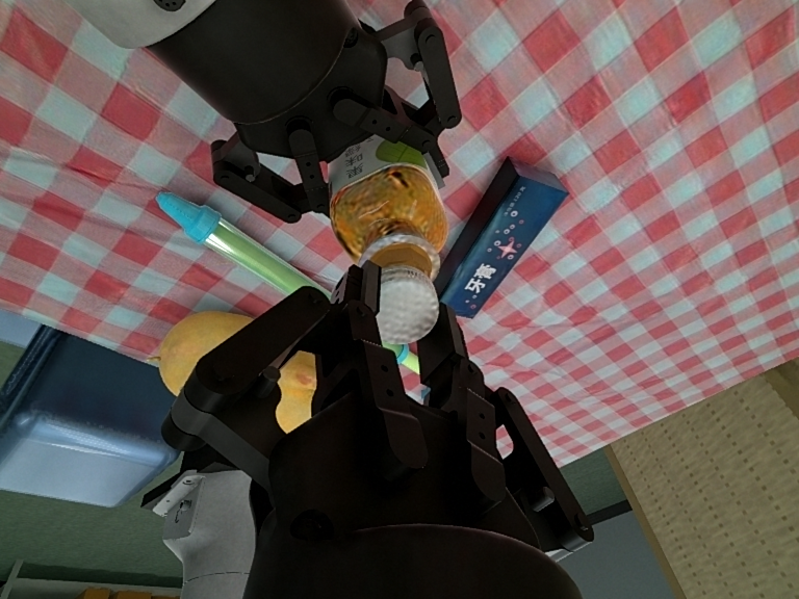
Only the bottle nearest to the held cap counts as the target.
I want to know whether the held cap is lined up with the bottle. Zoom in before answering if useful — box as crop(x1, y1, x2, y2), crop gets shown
crop(320, 220, 450, 350)
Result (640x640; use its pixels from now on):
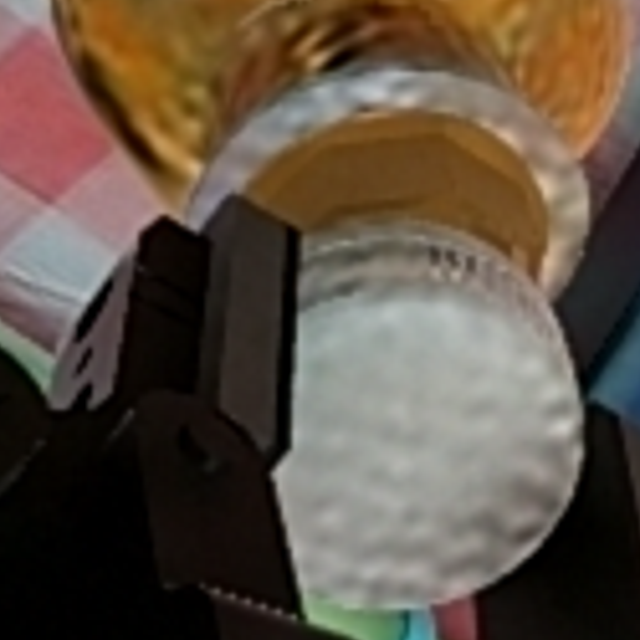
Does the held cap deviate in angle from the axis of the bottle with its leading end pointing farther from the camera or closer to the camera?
Farther
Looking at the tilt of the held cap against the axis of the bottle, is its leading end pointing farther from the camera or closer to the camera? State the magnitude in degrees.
Farther, 15 deg
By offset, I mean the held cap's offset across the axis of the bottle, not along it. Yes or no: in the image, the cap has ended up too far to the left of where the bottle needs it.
Yes
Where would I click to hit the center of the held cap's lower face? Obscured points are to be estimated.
[382, 385]
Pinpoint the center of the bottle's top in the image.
[401, 309]
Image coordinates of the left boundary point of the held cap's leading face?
[199, 418]
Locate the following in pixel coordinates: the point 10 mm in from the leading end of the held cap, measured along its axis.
[390, 439]
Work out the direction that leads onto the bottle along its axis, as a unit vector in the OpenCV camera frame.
[-0.12, -0.70, 0.71]
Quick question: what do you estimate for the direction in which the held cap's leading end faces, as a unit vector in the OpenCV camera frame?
[-0.08, -0.50, 0.87]
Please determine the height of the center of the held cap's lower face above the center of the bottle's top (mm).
10.3 mm
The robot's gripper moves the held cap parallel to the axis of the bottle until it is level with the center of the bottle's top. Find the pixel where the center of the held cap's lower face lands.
[369, 313]
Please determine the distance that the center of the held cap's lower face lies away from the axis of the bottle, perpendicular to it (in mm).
3.2 mm
